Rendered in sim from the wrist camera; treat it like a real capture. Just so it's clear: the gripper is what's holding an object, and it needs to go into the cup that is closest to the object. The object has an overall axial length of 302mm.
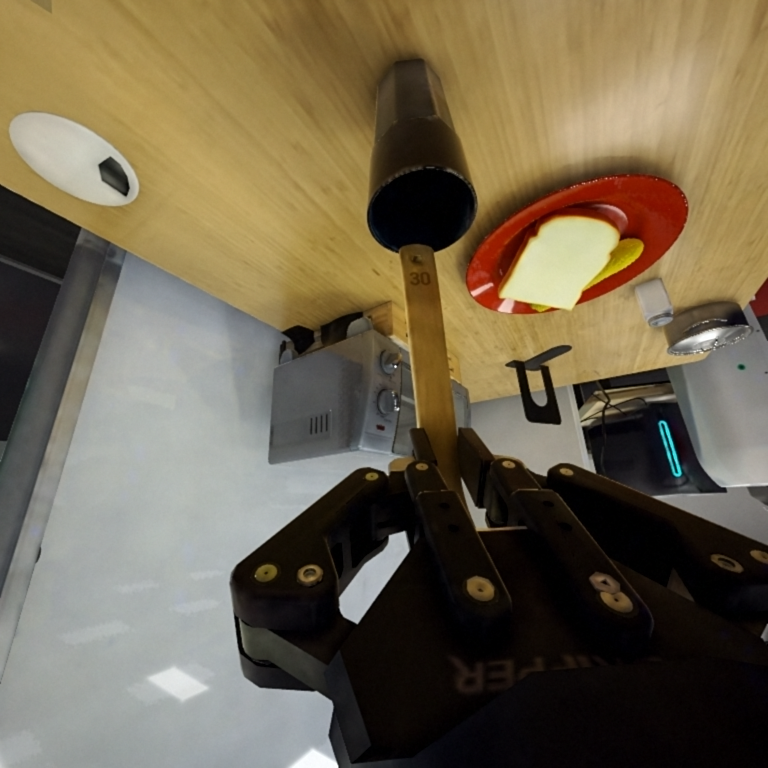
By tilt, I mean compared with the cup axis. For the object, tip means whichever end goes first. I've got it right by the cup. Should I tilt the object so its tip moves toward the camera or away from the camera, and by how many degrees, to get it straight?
Tip toward the camera, 7°

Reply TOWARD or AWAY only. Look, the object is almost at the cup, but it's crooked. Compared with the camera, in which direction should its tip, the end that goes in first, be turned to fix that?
TOWARD

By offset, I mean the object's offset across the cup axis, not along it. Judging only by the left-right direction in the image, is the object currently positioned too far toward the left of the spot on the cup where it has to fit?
Yes

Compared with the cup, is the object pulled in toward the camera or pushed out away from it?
Pushed out

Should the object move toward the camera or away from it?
toward

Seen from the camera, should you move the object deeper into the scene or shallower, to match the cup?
Shallower
